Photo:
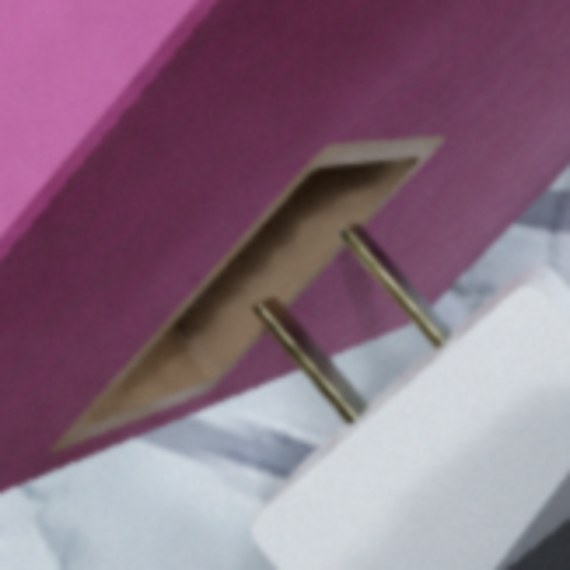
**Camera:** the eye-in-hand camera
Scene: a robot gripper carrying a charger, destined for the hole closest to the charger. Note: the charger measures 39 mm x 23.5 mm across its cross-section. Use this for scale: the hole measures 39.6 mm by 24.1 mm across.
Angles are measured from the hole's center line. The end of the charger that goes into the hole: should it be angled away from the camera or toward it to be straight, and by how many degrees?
Away from the camera, 10.2°

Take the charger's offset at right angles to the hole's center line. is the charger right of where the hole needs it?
yes

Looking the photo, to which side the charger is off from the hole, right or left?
Right

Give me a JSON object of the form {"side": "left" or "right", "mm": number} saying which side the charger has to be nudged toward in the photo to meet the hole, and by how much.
{"side": "left", "mm": 5.2}
